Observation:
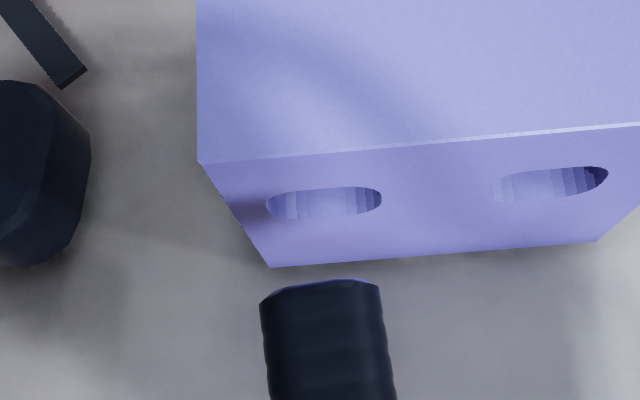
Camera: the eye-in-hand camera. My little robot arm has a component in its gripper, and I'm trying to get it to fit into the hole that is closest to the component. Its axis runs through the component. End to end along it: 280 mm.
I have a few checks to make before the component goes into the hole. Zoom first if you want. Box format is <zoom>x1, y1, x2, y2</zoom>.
<zoom>120, 40, 480, 400</zoom>
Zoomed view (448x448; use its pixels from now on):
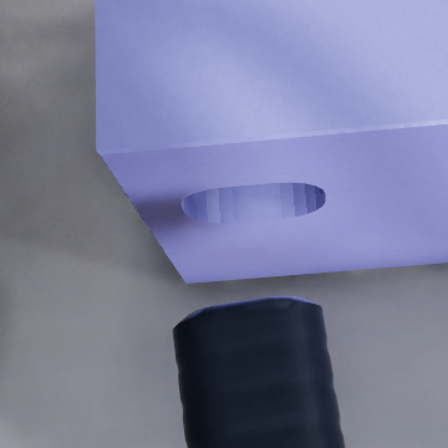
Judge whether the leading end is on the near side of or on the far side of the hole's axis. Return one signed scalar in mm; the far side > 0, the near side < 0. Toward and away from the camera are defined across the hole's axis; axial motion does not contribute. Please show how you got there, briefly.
Leading end at (246, 313), hole at (253, 204)
Gap along the axis ≈ 24.1 mm
Pushed straight in, it lands at (239, 195)
Its miss has a component of 9.2 px to the near side
Scale that way ≈ 1.54 px/mm
Offset = 9.2 / 1.54 = 6.0 mm
=> -6.0
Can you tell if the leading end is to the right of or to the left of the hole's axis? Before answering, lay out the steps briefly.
Leading end at (246, 313), hole at (253, 204)
Gap along the axis ≈ 24.1 mm
Pushed straight in, it lands at (239, 195)
Its miss has a component of 14.1 px left
Scale that way ≈ 4.88 px/mm
Offset = 14.1 / 4.88 = 2.9 mm
=> left
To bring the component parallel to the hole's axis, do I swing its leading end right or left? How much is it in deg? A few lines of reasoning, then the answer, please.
Leading end at (246, 313)
20 mm back along its center line: (261, 418)
If it were straight, that would be at (253, 420)
The difference has a component of 8.6 px right
At about 5.4 px/mm, that's 8.6 / 5.4 = 1.6 mm
Its rear end leans asin(1.6 / 20) = 5° that way, so its leading end points left
=> 5° right
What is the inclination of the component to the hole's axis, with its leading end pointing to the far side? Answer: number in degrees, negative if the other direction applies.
+4
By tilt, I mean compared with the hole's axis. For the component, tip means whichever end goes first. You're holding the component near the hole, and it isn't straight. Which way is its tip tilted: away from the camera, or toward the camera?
away
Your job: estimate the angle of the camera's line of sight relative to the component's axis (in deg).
75
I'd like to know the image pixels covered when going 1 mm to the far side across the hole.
1.5
